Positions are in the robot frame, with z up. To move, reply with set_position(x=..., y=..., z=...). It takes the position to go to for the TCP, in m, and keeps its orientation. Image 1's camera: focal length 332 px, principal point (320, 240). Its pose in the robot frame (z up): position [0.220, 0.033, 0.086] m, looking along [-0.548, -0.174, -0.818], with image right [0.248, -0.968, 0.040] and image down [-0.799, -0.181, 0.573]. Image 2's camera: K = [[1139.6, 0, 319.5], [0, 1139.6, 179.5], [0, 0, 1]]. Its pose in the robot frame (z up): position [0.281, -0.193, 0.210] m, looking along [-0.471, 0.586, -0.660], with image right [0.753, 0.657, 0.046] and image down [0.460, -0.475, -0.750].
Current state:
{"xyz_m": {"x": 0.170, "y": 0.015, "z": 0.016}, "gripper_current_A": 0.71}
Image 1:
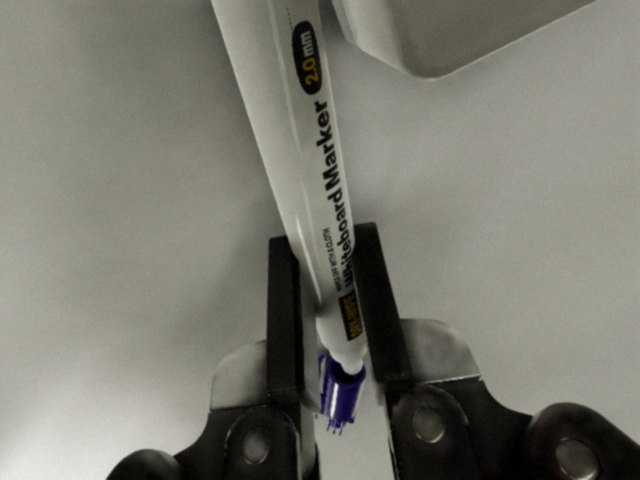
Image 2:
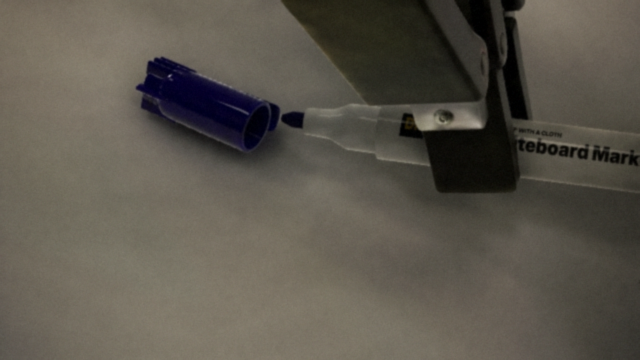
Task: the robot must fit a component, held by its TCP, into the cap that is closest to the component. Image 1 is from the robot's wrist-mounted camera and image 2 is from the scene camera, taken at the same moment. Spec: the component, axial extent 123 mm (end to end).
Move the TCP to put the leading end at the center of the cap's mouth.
set_position(x=0.162, y=0.014, z=0.008)
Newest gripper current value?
0.71 A
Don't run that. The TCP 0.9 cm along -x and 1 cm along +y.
set_position(x=0.161, y=0.025, z=0.016)
